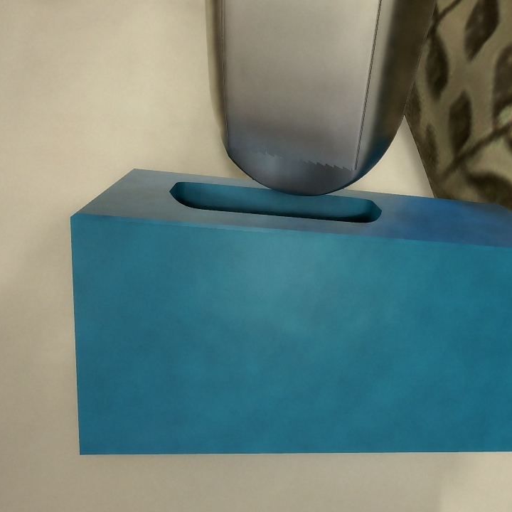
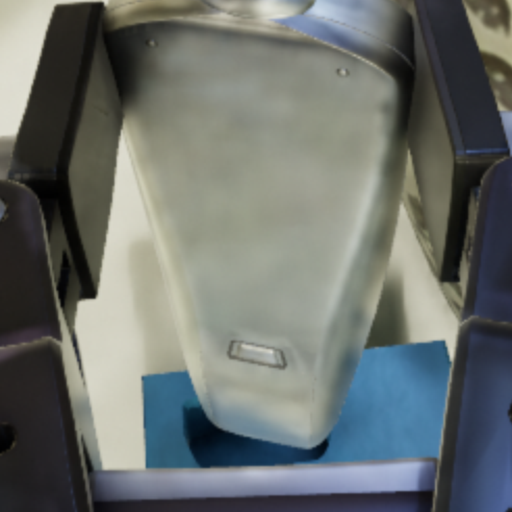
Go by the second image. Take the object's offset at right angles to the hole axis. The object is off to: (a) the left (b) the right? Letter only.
b
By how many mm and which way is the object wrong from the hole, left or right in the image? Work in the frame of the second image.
3 mm right
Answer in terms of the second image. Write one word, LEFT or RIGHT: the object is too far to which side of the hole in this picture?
RIGHT
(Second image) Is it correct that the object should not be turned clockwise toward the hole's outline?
Yes
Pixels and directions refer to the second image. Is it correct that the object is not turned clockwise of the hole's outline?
No
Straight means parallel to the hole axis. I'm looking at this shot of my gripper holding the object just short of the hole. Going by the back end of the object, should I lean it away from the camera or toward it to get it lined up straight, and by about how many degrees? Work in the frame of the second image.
Away from the camera, 6°
